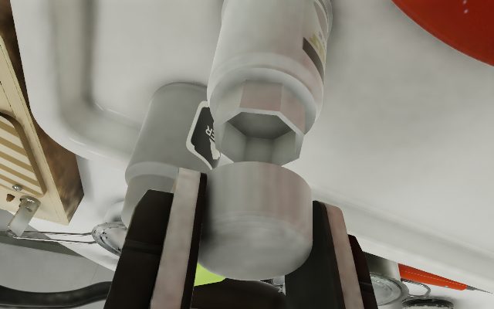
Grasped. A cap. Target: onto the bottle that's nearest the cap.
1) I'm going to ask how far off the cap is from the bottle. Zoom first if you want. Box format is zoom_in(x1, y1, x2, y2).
zoom_in(120, 70, 350, 300)
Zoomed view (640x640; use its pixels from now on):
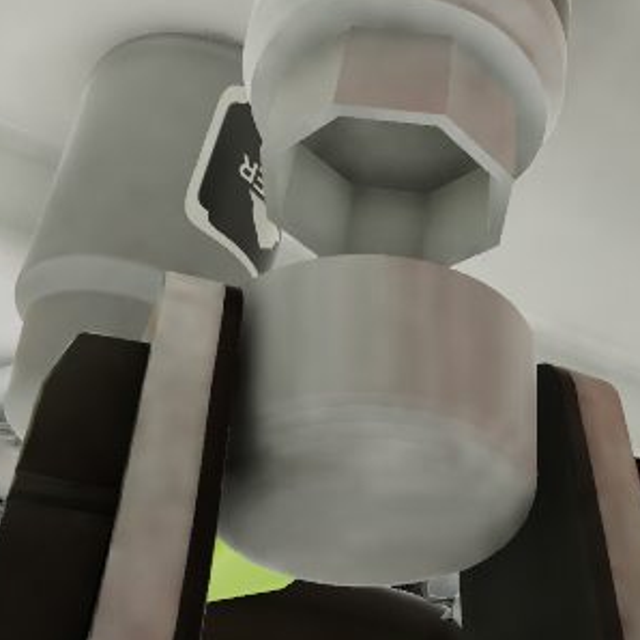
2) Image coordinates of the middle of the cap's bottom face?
[364, 368]
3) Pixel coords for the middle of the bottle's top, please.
[383, 199]
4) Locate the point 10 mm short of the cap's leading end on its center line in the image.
[364, 464]
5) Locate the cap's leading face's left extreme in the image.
[193, 359]
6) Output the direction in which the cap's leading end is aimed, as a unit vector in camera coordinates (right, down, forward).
[0.01, -0.73, 0.69]
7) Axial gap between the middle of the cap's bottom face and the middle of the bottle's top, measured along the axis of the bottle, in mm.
15.8 mm
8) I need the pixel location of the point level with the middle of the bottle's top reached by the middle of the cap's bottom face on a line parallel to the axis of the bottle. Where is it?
[383, 238]
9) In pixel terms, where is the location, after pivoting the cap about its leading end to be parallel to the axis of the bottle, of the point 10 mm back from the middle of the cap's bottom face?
[349, 467]
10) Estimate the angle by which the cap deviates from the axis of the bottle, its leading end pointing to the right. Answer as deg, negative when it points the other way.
-6.7
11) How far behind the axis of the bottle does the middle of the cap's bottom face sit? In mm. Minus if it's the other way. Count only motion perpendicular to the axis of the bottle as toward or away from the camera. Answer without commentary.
6.2
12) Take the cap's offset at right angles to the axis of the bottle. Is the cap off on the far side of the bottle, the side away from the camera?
Yes
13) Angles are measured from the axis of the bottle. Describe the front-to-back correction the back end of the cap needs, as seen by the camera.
Leaning away from the camera
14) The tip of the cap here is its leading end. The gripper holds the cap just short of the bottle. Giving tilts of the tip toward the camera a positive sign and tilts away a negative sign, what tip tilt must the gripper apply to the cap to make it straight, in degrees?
+4.8°
